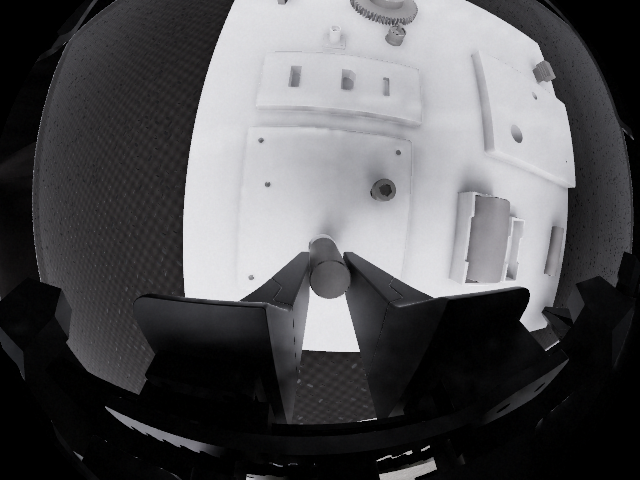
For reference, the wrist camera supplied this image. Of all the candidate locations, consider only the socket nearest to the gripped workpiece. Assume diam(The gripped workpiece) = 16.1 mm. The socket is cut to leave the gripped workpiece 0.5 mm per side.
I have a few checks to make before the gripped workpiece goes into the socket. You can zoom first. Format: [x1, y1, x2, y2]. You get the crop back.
[250, 210, 350, 310]
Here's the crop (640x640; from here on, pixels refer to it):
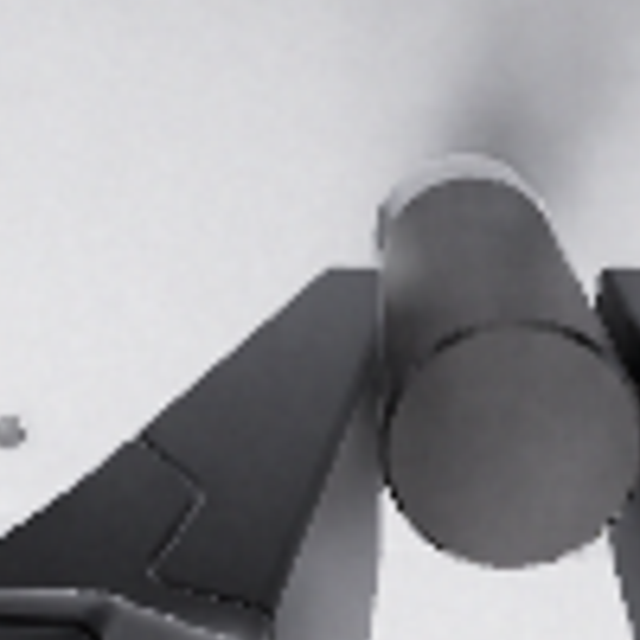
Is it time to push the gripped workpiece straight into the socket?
No. Swing the gripped workpiece's rear end 4° toward the top of the picture, pivoting on its leading end. Then guide it straight in.
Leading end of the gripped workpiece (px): [470, 262]
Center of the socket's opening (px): [461, 241]
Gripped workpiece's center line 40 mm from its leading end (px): [503, 401]
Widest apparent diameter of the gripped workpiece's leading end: 176 px
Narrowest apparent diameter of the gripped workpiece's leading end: 170 px
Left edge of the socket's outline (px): [373, 241]
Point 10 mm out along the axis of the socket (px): [464, 257]
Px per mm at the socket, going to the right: 10.2
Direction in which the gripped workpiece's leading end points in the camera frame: [-0.04, -0.18, 0.98]
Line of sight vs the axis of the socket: 8°
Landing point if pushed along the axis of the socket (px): [466, 245]
